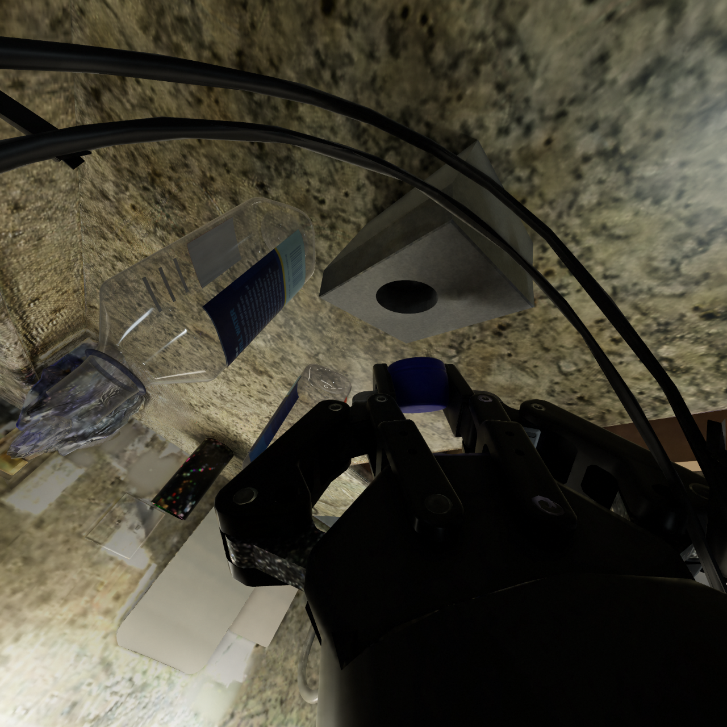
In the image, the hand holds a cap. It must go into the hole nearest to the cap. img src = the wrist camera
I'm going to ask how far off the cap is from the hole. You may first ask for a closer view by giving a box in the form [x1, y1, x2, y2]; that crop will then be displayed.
[330, 250, 530, 450]
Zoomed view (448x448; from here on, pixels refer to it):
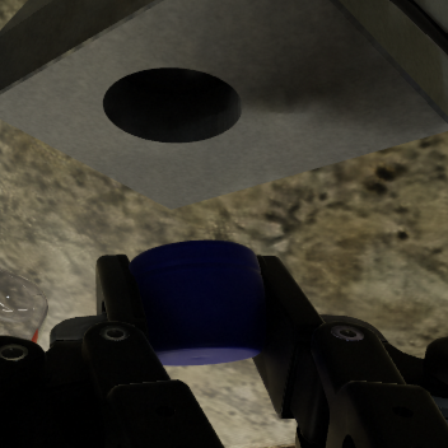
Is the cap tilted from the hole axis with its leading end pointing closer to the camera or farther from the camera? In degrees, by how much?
Closer, 3°
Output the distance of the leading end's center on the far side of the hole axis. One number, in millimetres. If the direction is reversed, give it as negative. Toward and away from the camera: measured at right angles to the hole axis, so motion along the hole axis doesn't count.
13.9
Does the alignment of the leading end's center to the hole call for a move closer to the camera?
Yes
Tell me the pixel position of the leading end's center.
[190, 258]
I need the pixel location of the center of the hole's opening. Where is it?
[171, 108]
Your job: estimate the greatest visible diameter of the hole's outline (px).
140 px
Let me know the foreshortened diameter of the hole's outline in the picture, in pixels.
75 px
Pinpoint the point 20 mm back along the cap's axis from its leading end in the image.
[199, 342]
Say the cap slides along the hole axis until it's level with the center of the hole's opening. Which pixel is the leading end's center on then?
[198, 139]
